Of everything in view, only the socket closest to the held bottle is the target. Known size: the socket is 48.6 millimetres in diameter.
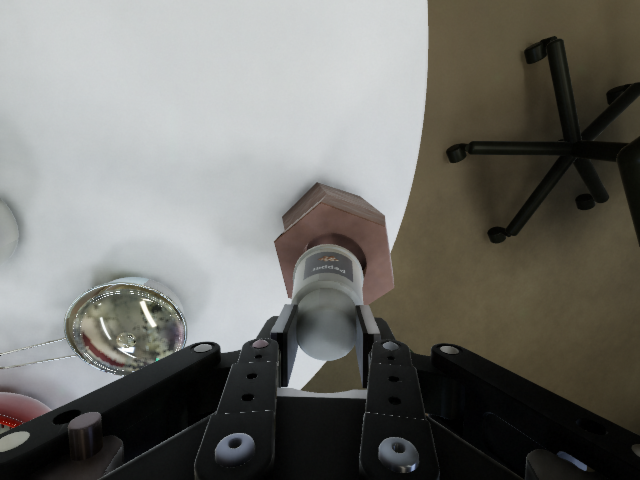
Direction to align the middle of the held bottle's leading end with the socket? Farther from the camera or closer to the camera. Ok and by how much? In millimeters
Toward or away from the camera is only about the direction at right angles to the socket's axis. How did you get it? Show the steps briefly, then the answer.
Leading end at (328, 276), socket at (333, 264)
Gap along the axis ≈ 21.9 mm
Pushed straight in, it lands at (332, 264)
Its miss has a component of 0.4 px closer to the camera
Scale that way ≈ 1.24 px/mm
Offset = 0.4 / 1.24 = 0.3 mm
Answer: Farther, 0.3 mm
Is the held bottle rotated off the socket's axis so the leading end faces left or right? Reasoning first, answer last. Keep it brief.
Leading end at (328, 276)
50 mm back along its center line: (326, 313)
If it were straight, that would be at (313, 318)
The difference has a component of 11.1 px right
At about 1.94 px/mm, that's 11.1 / 1.94 = 5.7 mm
Its back end leans asin(5.7 / 50) = 7° that way, so its leading end points left
Answer: Left
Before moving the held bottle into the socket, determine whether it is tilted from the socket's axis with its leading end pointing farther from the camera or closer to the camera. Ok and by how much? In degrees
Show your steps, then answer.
Leading end at (328, 276)
50 mm back along its center line: (326, 313)
If it were straight, that would be at (313, 318)
The difference has a component of 8.7 px closer to the camera
At about 1.64 px/mm, that's 8.7 / 1.64 = 5.3 mm
Its back end leans asin(5.3 / 50) = 6° that way, so its leading end points farther from the camera
Answer: Farther, 6°
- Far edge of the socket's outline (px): (323, 292)
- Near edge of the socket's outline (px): (343, 235)
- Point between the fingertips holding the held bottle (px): (326, 323)
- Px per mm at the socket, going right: 1.4
